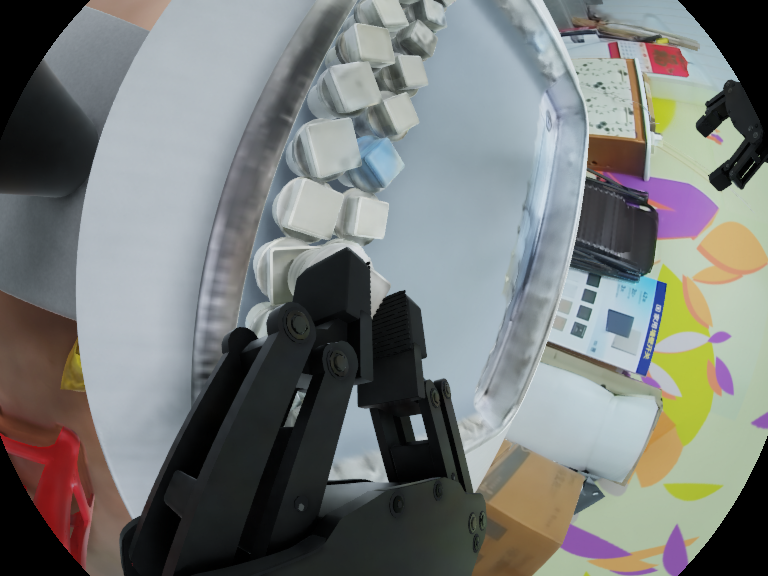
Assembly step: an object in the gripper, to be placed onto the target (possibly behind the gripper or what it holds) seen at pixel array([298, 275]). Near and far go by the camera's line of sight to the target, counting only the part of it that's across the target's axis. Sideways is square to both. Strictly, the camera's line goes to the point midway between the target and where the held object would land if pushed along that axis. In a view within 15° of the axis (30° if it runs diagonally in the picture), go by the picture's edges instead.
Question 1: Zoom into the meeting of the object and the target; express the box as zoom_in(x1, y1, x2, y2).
zoom_in(230, 200, 370, 340)
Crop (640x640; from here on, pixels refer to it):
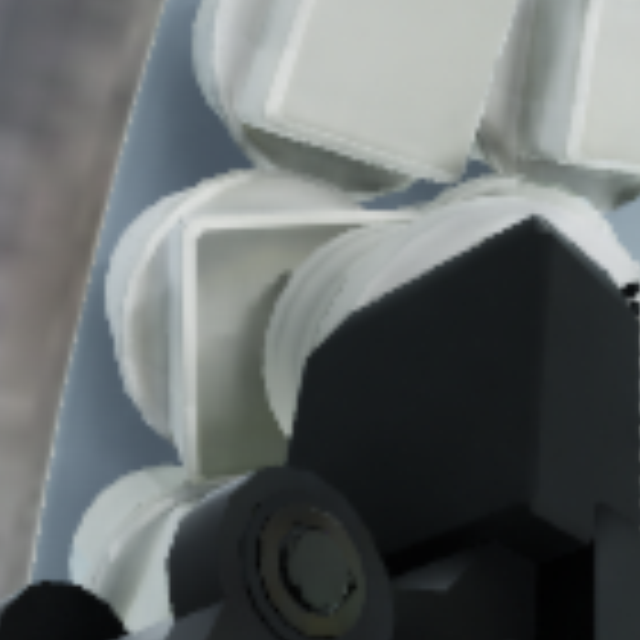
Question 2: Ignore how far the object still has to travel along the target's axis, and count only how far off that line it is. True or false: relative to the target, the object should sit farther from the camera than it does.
False
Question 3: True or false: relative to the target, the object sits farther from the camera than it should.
True
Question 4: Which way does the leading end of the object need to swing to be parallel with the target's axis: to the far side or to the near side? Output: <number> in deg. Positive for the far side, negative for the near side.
0
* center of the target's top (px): (311, 346)
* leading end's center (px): (375, 348)
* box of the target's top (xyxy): [186, 208, 432, 493]
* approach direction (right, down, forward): [-0.66, -0.24, 0.71]
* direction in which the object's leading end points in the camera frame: [-0.66, -0.24, 0.71]
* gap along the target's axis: 5 mm
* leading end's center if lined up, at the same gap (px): (338, 360)
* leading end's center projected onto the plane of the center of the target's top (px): (347, 335)
